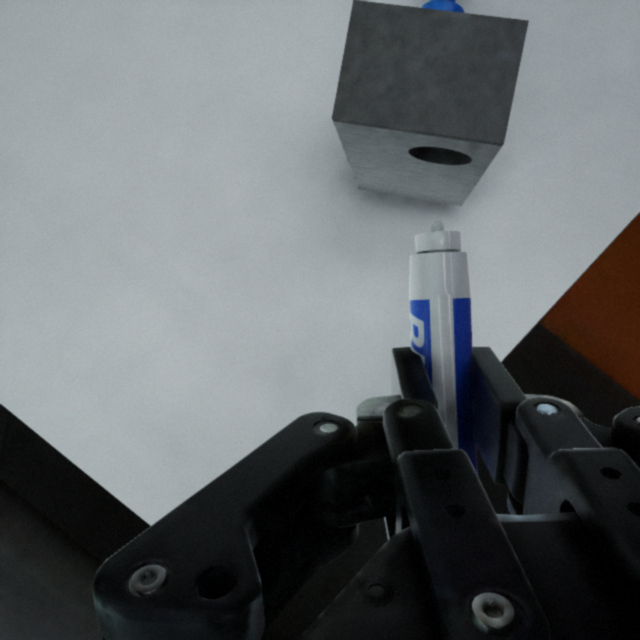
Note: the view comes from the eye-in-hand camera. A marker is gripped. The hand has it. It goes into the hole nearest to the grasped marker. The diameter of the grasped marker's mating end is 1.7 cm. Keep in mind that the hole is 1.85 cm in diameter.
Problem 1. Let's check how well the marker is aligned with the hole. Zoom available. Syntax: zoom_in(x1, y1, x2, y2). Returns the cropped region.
zoom_in(270, 100, 610, 440)
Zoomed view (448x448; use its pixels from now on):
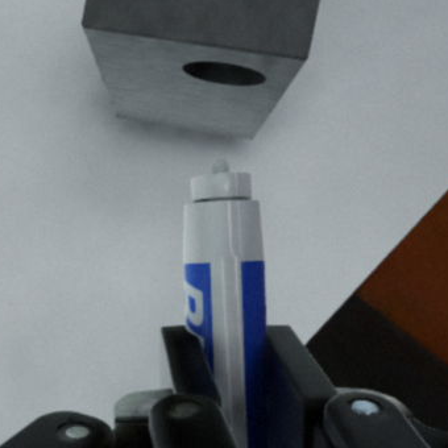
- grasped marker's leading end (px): (220, 159)
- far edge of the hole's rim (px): (222, 84)
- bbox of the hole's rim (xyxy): [182, 61, 266, 85]
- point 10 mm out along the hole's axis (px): (215, 119)
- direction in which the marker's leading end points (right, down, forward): [-0.04, -1.00, -0.02]
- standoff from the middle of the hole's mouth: 20 mm
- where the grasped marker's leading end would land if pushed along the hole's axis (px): (238, 67)
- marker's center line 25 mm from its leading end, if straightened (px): (197, 274)
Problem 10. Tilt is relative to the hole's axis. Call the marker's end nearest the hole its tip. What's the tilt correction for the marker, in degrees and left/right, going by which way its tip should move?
12.9° right
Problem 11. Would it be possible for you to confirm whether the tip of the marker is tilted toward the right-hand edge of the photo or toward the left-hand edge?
It is tilted toward the left-hand edge.
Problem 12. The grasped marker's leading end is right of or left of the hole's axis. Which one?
right
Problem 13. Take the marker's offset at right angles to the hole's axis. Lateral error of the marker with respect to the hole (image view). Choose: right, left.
Right
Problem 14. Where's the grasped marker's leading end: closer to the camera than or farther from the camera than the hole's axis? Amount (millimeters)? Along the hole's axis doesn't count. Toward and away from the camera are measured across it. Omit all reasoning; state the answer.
7 mm closer
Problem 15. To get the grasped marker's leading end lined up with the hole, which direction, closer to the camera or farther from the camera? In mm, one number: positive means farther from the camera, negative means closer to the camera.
+7
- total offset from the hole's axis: 8 mm
